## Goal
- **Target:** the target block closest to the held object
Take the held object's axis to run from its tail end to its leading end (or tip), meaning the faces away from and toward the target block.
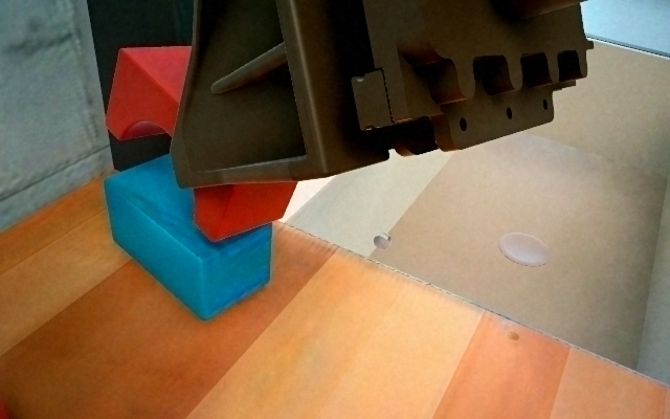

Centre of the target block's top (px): (185, 197)
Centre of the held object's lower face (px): (193, 172)
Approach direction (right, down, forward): [-0.09, 0.80, 0.59]
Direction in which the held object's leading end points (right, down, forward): [-0.38, 0.74, 0.55]
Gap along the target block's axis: 9.7 mm
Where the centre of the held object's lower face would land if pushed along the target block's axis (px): (194, 196)

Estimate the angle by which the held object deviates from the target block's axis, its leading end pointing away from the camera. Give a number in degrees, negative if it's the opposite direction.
5

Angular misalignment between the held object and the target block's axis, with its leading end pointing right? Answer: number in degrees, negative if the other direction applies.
-17

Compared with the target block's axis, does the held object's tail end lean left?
No
